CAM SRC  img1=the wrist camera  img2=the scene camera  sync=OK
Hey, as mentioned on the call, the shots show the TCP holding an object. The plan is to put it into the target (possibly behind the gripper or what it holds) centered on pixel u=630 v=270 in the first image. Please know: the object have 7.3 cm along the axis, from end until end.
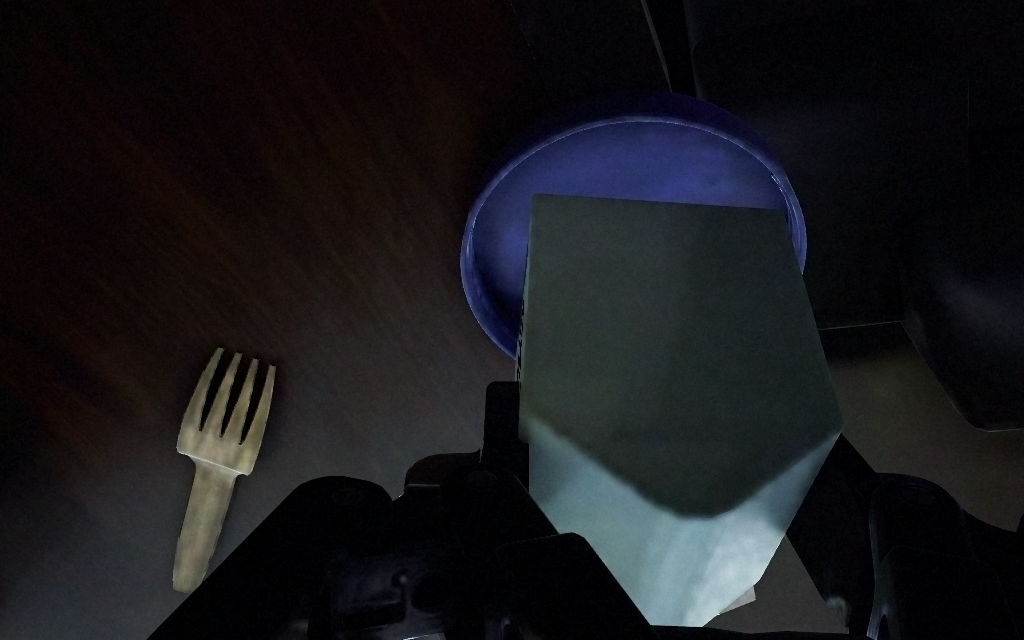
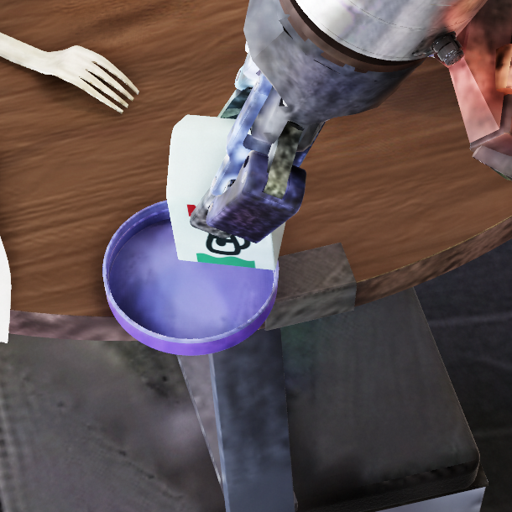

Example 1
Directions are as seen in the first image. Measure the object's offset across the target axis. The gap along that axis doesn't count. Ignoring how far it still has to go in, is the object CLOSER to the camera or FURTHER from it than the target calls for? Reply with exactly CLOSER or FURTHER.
CLOSER

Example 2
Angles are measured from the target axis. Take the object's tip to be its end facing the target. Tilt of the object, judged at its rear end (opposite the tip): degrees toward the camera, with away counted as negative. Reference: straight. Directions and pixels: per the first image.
-6°
